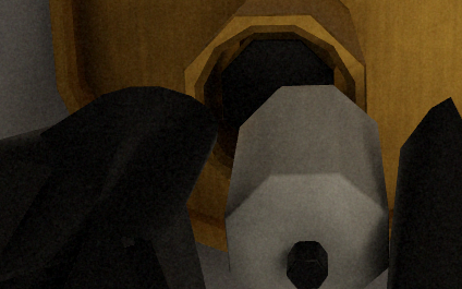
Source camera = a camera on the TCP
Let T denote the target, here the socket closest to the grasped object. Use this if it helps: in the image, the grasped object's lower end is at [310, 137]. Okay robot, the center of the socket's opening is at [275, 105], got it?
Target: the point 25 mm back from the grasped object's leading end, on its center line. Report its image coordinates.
[307, 262]
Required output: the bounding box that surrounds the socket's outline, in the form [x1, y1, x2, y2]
[199, 29, 351, 177]
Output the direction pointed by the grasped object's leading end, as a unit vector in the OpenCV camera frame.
[-0.02, -0.46, 0.89]
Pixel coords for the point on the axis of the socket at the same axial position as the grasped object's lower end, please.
[273, 114]
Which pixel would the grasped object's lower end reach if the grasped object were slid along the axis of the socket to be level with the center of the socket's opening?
[310, 127]
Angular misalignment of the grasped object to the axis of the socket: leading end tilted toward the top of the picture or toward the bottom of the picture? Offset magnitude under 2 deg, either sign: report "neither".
up
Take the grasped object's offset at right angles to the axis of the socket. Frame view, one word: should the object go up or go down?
up
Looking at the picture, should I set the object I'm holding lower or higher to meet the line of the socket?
higher
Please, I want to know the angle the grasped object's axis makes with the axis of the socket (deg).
14 deg
